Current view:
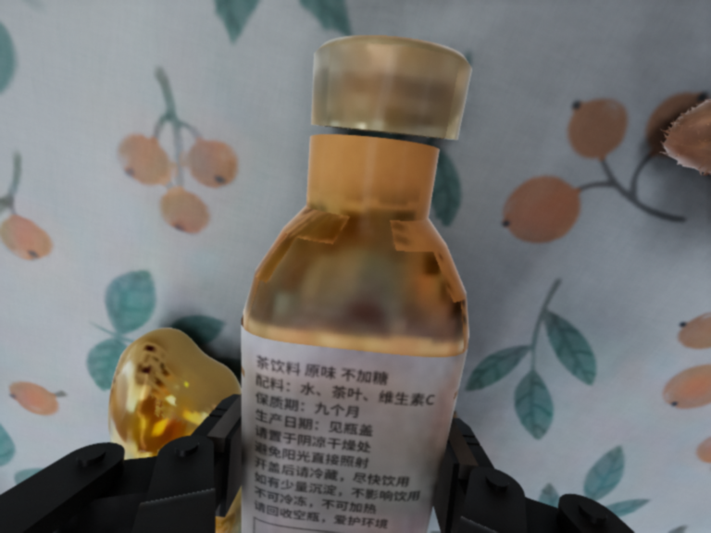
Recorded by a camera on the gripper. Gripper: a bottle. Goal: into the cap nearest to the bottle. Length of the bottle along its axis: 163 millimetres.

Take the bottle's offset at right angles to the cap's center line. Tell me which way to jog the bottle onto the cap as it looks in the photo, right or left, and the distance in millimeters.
Right, 2.2 millimeters

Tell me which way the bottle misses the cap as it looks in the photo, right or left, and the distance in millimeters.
Left, 2.2 millimeters

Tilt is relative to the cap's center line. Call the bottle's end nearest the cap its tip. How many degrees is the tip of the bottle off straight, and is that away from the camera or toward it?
6°, away from the camera
